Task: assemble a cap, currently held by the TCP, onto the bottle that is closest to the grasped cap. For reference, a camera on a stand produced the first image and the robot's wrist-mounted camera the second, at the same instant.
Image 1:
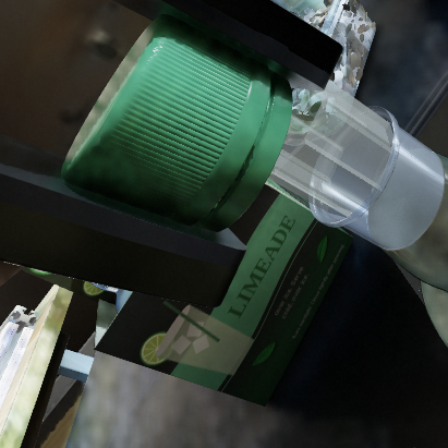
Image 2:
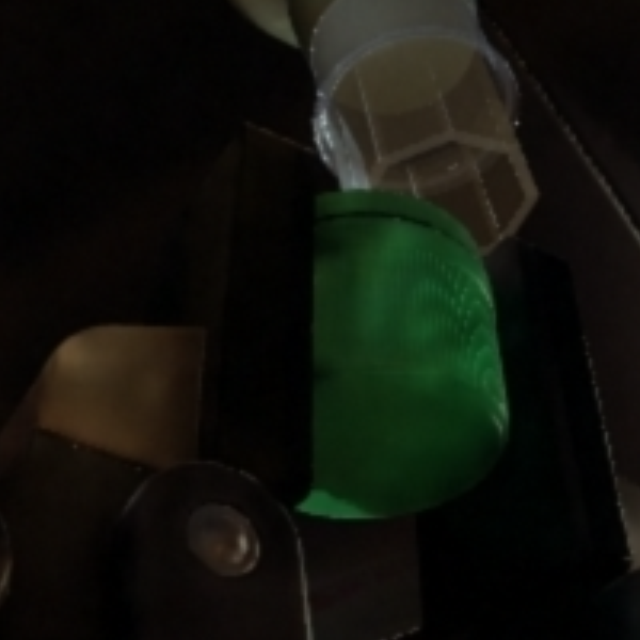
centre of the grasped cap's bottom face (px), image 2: (359, 279)
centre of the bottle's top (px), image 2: (445, 205)
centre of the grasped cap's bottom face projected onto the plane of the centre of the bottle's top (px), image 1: (282, 169)
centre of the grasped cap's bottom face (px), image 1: (245, 148)
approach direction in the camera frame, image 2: [-0.17, -0.59, 0.79]

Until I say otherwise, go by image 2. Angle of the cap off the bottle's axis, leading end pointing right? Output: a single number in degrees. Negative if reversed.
6

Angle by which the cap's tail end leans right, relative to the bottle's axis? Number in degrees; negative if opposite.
-6
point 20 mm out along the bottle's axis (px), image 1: (196, 62)
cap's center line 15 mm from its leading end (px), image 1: (154, 108)
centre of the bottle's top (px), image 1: (290, 123)
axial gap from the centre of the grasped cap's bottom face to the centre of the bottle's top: 7.3 mm
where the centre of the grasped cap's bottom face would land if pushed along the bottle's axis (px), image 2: (348, 229)

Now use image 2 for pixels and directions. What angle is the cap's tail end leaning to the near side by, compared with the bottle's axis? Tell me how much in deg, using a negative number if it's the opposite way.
2

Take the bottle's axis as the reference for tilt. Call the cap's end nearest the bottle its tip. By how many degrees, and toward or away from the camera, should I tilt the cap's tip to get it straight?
2 degrees, toward the camera.
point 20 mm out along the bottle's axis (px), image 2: (489, 350)

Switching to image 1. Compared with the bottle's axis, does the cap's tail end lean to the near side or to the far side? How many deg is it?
4° to the near side

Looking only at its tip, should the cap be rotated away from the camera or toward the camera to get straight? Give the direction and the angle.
Toward the camera, 4°

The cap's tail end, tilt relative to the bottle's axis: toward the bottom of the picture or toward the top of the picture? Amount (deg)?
6° down

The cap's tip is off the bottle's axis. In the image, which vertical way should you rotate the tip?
Down
